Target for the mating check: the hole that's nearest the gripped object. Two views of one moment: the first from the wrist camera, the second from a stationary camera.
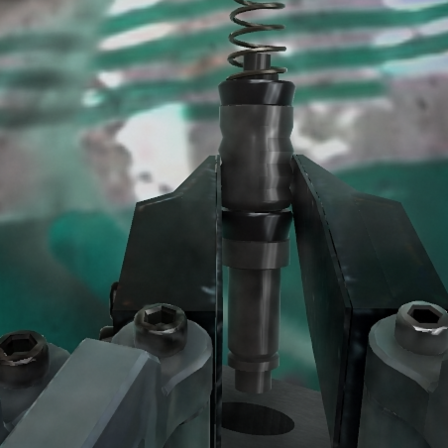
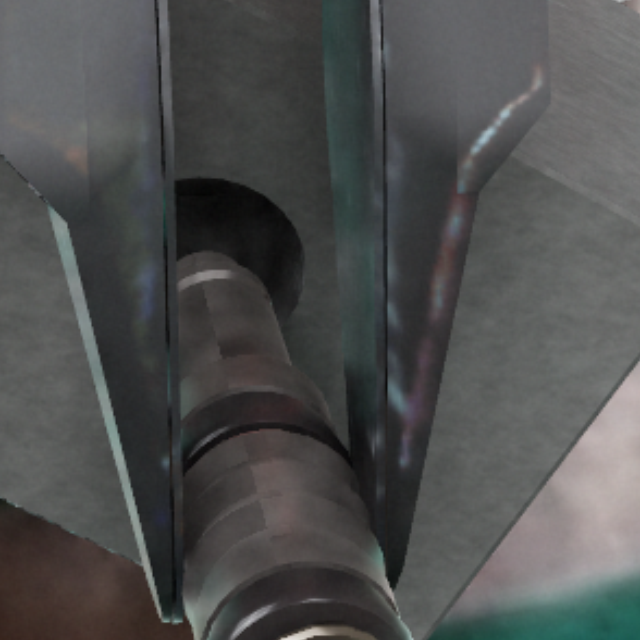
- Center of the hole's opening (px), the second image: (201, 270)
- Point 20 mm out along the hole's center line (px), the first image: (262, 311)
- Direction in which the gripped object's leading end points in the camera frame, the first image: [-0.01, 1.00, 0.03]
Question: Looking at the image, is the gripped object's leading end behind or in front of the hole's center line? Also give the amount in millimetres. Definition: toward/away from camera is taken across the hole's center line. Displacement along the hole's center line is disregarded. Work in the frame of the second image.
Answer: 2 mm in front
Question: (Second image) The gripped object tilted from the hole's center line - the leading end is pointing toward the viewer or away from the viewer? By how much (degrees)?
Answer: 1.6° away
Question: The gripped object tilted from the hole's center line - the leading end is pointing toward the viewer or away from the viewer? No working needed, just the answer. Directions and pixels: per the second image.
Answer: Away
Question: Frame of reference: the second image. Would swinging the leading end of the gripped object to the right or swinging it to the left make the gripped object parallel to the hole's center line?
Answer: Right
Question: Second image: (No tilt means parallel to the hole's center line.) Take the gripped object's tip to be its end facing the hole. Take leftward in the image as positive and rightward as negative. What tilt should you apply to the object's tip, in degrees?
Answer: -6.6°
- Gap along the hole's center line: 6 mm
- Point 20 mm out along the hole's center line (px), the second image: (204, 396)
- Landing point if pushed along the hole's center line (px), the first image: (248, 420)
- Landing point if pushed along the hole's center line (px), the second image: (203, 251)
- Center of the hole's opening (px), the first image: (249, 417)
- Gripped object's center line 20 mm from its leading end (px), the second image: (238, 412)
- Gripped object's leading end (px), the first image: (252, 387)
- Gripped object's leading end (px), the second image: (204, 289)
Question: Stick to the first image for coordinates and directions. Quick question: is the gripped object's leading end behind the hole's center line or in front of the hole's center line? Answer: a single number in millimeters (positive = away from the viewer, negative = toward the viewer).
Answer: -2
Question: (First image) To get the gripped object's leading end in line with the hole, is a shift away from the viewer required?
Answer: Yes
